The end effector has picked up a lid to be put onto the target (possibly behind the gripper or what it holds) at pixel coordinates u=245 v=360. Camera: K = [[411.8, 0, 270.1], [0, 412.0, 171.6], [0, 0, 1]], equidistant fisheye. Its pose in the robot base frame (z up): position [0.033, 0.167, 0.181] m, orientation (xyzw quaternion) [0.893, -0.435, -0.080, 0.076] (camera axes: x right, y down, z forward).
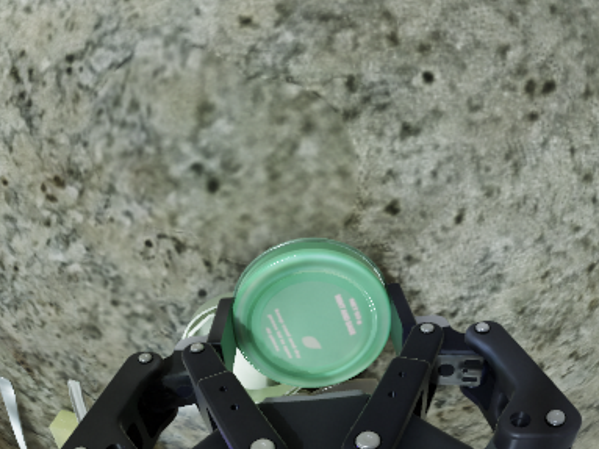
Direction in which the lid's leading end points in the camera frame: [0.07, -0.18, 0.98]
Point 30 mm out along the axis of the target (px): (237, 400)
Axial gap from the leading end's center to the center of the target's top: 3 mm
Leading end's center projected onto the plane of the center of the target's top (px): (311, 307)

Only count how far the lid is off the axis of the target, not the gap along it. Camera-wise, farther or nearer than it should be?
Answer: Nearer

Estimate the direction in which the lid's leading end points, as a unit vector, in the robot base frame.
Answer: [-0.03, -0.01, -1.00]

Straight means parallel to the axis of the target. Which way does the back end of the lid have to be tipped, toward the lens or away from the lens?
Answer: Away from the lens

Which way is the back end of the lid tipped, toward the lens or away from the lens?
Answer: Toward the lens

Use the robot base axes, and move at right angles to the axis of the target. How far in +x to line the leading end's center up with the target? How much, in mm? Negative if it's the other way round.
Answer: -45

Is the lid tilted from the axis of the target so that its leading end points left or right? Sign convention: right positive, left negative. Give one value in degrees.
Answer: -0.5

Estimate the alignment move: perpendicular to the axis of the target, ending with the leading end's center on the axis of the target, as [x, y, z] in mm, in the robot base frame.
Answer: [-45.2, 4.7, 0.0]
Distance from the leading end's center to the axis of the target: 45 mm
